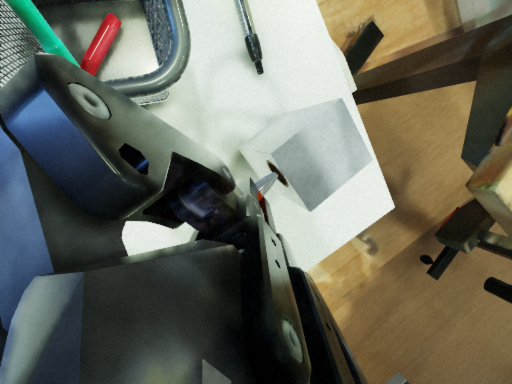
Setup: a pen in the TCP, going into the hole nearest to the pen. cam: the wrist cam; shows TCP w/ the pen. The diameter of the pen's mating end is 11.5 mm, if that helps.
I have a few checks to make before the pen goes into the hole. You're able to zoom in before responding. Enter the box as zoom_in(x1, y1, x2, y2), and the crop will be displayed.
zoom_in(220, 120, 320, 220)
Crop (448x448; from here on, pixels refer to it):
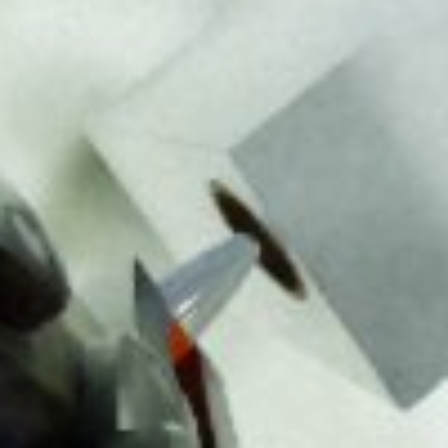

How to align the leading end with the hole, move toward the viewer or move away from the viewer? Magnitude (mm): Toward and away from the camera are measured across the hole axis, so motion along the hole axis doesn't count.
Unclear from this view: somewhere between 9.0 mm toward and 3.0 mm away. I'd look again from closer, or from another side.

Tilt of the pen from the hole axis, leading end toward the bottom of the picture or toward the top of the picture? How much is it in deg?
up, 3°

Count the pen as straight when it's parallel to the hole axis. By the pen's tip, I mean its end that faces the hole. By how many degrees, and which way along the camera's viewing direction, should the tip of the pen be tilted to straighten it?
9° toward the camera

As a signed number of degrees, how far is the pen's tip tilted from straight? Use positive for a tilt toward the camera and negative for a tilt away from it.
-9°
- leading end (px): (250, 243)
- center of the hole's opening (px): (256, 241)
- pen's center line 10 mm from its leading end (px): (196, 292)
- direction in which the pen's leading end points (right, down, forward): [0.72, -0.65, 0.25]
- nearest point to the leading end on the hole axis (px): (251, 245)
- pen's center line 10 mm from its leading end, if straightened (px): (192, 290)
